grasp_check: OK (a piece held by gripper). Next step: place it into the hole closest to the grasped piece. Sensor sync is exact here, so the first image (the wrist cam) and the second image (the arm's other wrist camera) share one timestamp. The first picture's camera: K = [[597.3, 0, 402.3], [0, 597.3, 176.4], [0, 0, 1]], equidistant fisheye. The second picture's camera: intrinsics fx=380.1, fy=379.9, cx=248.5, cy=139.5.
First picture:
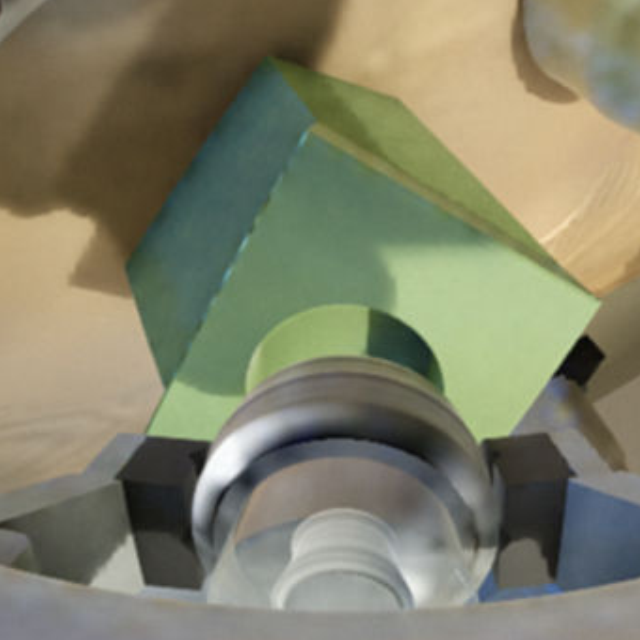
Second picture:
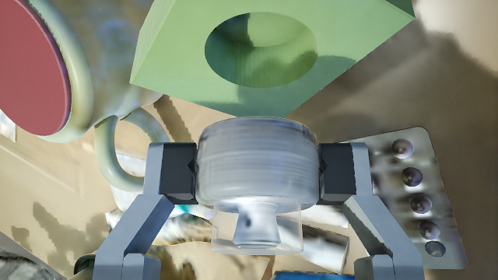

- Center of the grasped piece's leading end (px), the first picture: (347, 469)
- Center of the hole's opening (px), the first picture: (344, 396)
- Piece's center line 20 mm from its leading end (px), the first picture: (345, 539)
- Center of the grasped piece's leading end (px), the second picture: (257, 138)
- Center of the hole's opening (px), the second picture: (261, 54)
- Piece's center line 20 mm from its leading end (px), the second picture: (257, 196)
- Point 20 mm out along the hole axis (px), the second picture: (261, 100)
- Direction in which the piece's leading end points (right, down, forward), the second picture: [0.01, -0.94, 0.35]
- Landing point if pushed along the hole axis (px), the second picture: (257, 62)
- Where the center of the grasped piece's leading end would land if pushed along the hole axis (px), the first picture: (349, 377)
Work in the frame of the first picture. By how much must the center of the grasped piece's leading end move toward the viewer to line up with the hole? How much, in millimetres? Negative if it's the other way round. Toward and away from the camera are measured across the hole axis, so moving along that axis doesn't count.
-5
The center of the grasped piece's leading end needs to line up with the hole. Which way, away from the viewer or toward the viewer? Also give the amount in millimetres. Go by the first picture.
5 mm away
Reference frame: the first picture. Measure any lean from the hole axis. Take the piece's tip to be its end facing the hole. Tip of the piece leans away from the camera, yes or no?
Yes
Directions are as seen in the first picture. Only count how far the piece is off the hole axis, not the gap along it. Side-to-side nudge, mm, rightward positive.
-1 mm
